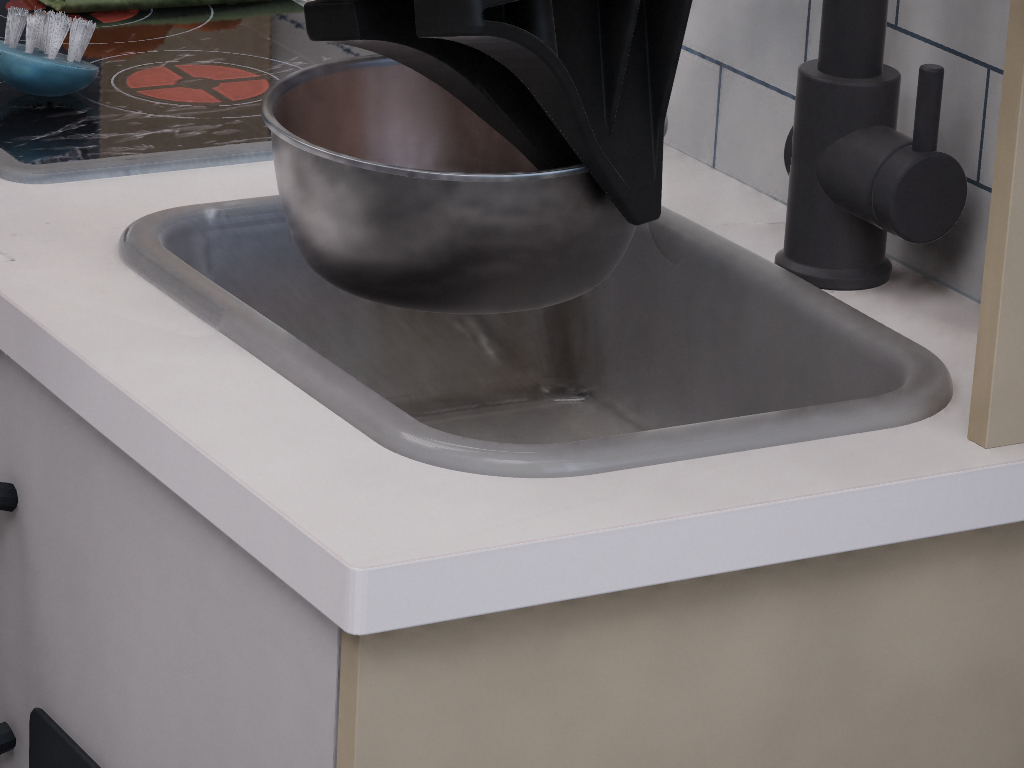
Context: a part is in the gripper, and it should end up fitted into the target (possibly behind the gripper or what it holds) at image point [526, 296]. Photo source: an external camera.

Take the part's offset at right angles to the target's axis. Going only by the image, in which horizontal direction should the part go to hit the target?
Rightward
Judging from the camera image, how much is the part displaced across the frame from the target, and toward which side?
20.7 mm toward the left
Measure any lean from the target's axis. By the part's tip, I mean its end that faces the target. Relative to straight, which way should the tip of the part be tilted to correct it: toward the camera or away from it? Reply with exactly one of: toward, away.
toward
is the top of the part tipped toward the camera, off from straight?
yes
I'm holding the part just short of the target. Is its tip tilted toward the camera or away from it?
Away from the camera.
